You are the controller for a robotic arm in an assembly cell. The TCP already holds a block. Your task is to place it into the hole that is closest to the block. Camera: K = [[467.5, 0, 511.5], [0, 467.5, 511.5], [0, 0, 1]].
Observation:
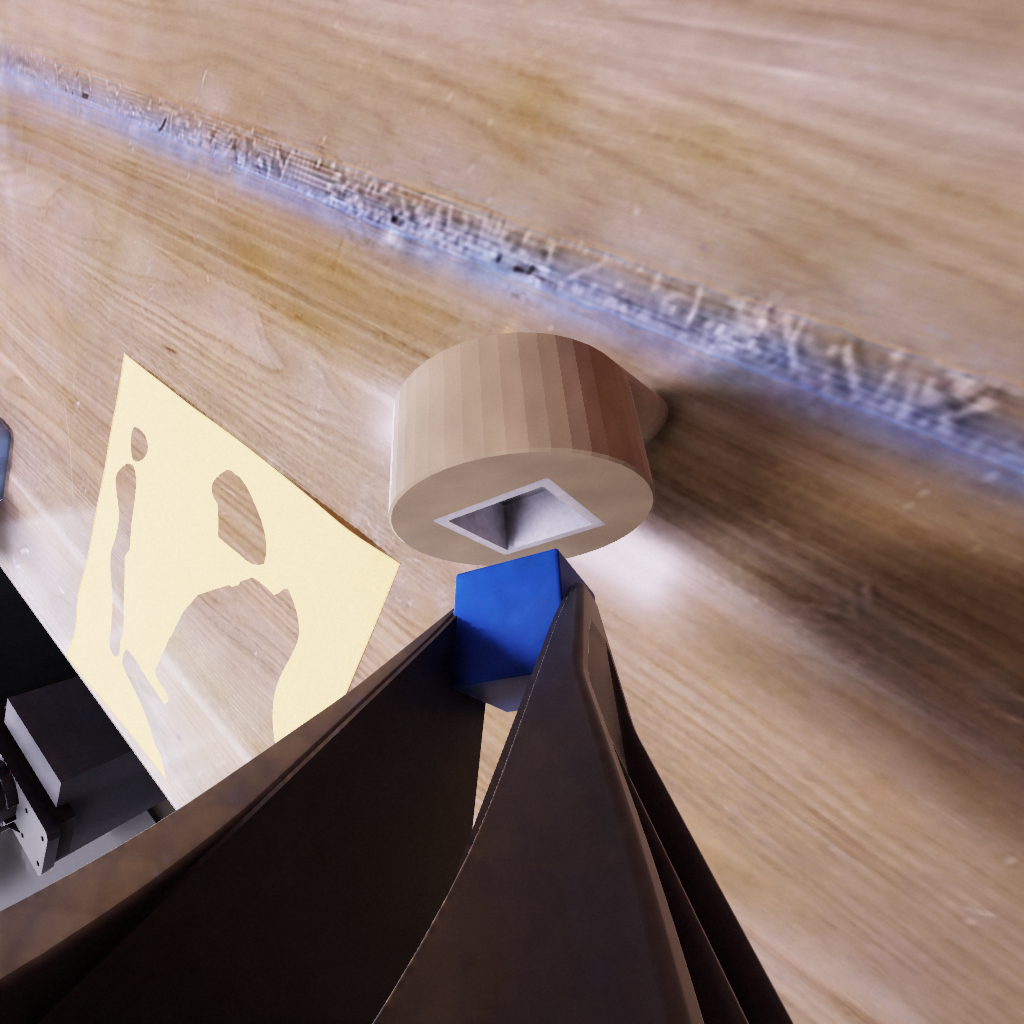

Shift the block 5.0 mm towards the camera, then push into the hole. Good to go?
Not yet. That move goes the wrong way. Swing the block's back end 3° right and 10° away from the camera, pivoting on its leading end. Roll it 7° counterclockwise, as seen from its back end. Move the block 5.0 mm away from the camera. Then slide it straight in.
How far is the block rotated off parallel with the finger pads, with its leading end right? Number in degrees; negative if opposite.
-1
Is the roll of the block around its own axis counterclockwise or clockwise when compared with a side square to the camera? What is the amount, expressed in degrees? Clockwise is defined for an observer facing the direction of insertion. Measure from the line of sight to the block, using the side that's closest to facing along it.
Counterclockwise, 24°
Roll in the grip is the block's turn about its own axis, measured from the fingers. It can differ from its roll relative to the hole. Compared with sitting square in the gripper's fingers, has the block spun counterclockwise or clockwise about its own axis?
Counterclockwise
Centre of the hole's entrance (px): [522, 522]
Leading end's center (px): [528, 583]
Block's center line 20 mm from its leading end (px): [531, 668]
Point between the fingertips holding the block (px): [521, 603]
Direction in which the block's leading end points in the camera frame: [-0.02, -0.81, 0.59]
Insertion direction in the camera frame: [-0.07, -0.90, 0.44]
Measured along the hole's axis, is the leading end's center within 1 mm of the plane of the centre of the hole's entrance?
No
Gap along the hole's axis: 18.3 mm
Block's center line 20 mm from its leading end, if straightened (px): [536, 671]
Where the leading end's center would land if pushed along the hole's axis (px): [521, 514]
